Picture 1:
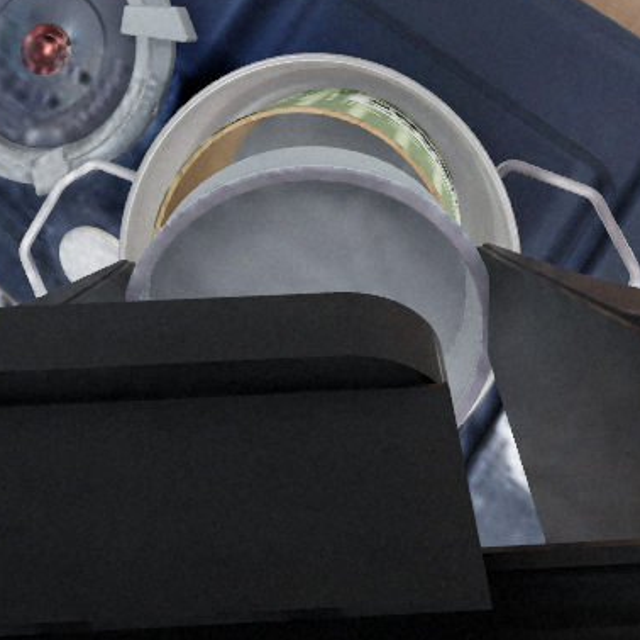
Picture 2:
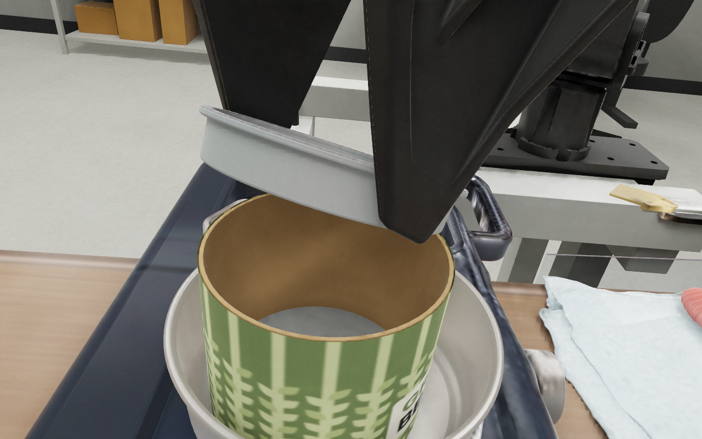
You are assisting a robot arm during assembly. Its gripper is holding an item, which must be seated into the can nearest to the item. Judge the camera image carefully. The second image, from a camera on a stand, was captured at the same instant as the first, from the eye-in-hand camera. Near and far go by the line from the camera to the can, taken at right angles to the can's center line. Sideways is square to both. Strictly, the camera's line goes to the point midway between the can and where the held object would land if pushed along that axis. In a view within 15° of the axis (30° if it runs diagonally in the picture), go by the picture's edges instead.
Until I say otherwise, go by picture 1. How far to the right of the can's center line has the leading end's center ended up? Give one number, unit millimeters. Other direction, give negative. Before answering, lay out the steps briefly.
Leading end at [308, 292], can at [300, 270]
Gap along the axis ≈ 14.2 mm
Pushed straight in, it lands at [319, 270]
Its miss has a component of 16.5 px right
Scale that way ≈ 5.21 px/mm
Offset = 16.5 / 5.21 = 3.2 mm
Final answer: 3.2

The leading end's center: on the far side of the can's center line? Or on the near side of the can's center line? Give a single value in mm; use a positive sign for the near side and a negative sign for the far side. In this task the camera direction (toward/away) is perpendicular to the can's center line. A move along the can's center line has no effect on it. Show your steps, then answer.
Picture 1: leading end at [308, 292], can at [300, 270]
Picture 2: leading end at [323, 191], can at [329, 247]
Let g be the gap along the axis, d the offset away from picture 1's camera, and s the offset to the right in picture 1
s ≈ 3.2 mm
In picture 1 it looks 2.2 mm out along the axis: 0.3 g + 0.95 d - 0.03 s = 2.2
In picture 2 it looks 13.3 mm out along the axis: 0.81 g + 0.04 d + 0.58 s = 13.3
Solving: g = 14.2 mm, d = -2.1 mm
Final answer: 2.1

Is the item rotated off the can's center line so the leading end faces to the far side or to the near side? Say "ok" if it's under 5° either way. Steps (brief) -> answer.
Leading end at [308, 292]
10 mm back along its center line: [310, 334]
If it were straight, that would be at [299, 310]
The difference has a component of 15.2 px to the far side
At about 6.14 px/mm, that's 15.2 / 6.14 = 2.5 mm
Its tail end leans asin(2.5 / 10) = 14° that way, so its leading end points to the near side
Final answer: Near side

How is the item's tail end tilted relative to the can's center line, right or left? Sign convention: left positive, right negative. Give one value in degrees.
-20
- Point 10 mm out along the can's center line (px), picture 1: [292, 285]
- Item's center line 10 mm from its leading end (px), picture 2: [336, 151]
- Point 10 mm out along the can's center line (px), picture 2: [331, 213]
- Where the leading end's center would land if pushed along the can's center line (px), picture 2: [320, 239]

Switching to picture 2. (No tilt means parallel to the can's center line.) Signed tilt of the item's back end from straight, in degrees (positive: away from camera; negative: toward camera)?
+22°

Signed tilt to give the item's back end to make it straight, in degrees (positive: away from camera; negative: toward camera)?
-22°
